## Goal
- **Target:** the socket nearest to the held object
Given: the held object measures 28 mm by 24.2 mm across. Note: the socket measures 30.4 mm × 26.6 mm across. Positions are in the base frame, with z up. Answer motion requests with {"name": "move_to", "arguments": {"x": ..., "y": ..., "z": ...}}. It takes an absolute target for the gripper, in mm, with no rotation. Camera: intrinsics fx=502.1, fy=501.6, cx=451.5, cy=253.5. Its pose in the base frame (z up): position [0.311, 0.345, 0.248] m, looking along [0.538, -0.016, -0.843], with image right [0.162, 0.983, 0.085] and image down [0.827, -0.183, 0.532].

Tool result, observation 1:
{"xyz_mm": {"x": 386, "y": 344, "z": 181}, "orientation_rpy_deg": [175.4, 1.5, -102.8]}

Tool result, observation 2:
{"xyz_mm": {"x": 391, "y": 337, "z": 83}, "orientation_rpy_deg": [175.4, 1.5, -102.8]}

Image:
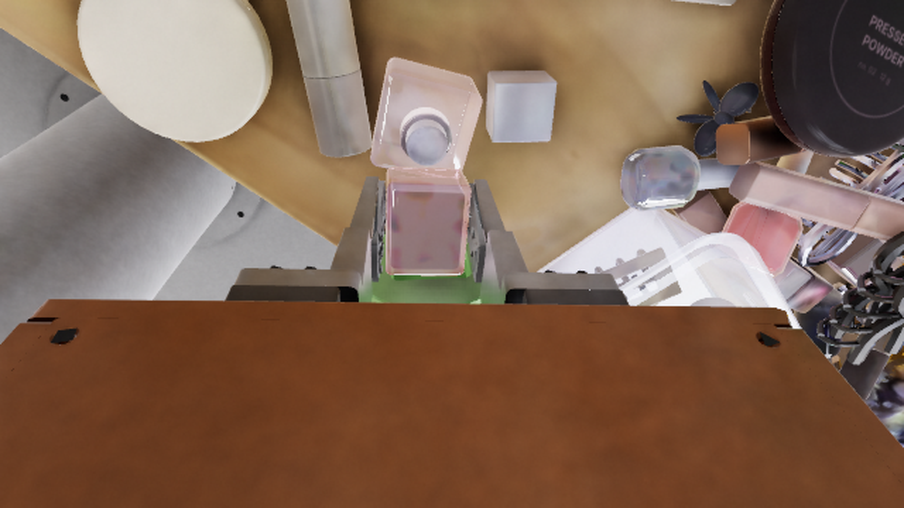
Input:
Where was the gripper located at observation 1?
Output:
{"x": 386, "y": 344, "z": 181}
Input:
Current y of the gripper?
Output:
337
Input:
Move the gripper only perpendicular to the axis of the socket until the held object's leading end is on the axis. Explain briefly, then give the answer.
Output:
Now at {"x": 391, "y": 337, "z": 83}
Move by {"x": 0, "y": 3, "z": -9}
x: 391 + 0 = 391
y: 337 + 3 = 340
z: 83 - 9 = 74
=> {"name": "move_to", "arguments": {"x": 391, "y": 340, "z": 74}}
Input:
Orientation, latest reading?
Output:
[175.4, 1.5, -102.8]
